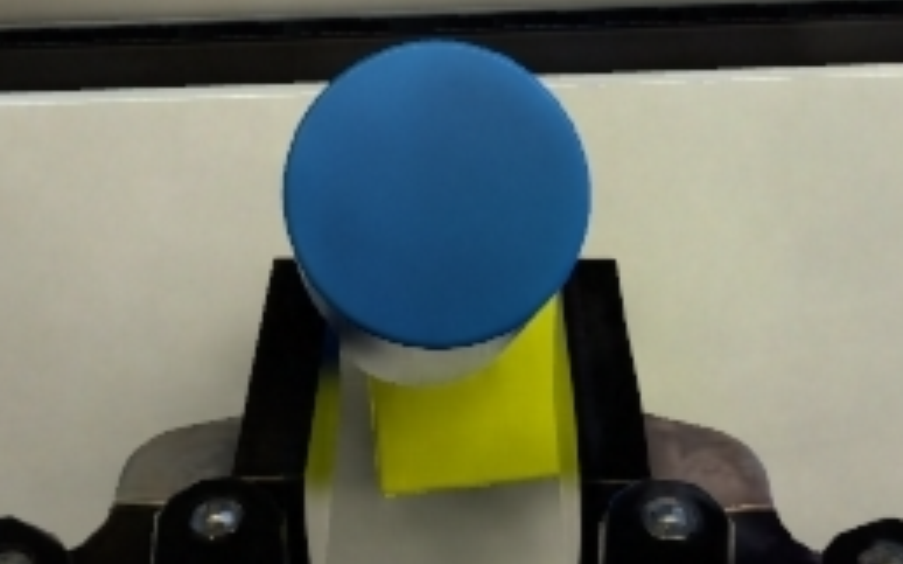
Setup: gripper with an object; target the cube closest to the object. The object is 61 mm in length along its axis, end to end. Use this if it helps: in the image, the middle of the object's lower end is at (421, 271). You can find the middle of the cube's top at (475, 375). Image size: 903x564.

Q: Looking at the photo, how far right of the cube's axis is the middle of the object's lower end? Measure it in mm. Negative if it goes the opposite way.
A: -7.2
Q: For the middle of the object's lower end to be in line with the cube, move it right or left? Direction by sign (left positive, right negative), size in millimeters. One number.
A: -7.2
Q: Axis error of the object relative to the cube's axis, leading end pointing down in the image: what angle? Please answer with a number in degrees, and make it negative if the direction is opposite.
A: +1.4
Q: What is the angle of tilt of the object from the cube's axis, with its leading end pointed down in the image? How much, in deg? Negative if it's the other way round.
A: +1.4
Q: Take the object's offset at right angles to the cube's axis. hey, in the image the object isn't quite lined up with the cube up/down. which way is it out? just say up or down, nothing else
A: up
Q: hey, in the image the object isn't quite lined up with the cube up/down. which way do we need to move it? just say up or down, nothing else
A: down
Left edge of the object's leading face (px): (308, 270)
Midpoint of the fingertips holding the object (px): (443, 319)
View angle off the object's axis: 7.3 degrees
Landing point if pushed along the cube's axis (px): (421, 273)
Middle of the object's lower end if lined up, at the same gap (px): (476, 374)
